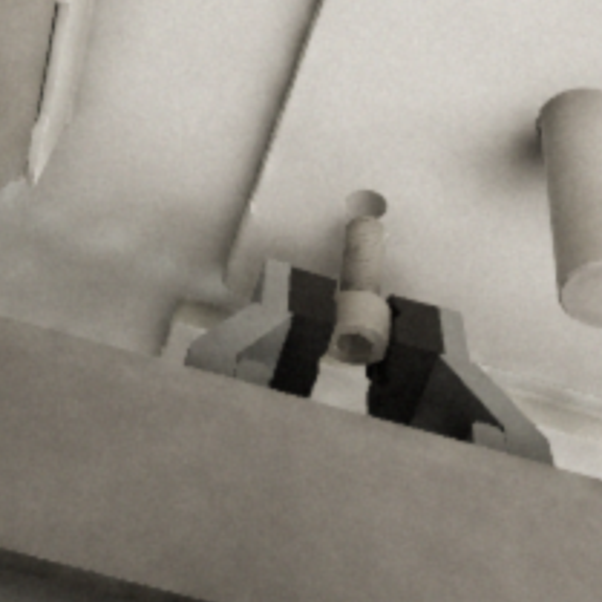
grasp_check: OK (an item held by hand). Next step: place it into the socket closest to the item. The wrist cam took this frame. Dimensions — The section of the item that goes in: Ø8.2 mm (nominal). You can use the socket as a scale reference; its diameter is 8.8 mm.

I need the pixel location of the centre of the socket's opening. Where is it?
[365, 205]

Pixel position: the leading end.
[366, 228]

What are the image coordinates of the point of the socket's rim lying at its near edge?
[367, 190]

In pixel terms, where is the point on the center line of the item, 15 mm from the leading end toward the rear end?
[360, 287]

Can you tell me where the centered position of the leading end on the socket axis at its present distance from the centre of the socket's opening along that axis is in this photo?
[364, 215]

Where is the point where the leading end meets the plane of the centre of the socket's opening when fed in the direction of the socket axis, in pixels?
[367, 218]

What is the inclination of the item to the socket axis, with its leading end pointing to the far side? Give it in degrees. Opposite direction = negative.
-2

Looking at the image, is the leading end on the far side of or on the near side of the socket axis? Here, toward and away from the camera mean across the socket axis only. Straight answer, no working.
Far side

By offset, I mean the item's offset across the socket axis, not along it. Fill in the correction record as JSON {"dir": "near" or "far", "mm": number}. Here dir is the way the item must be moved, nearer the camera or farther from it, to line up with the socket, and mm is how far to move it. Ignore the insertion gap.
{"dir": "near", "mm": 3.9}
